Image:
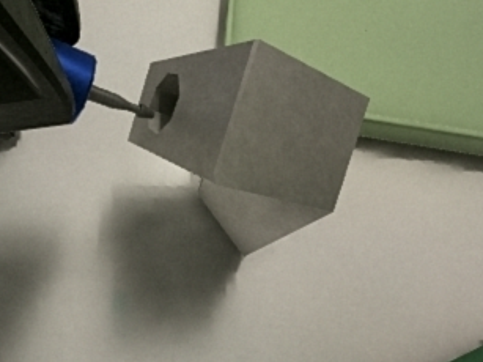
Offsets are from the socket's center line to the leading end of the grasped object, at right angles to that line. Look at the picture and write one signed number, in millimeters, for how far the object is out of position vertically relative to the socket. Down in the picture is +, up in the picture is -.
+4.0 mm
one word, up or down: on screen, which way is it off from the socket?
down
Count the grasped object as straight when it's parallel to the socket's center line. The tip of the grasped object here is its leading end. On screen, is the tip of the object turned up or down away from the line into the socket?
down
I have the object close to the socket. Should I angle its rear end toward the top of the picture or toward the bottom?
Bottom
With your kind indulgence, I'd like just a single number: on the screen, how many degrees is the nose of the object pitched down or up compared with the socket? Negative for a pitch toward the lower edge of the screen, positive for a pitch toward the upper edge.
-2°
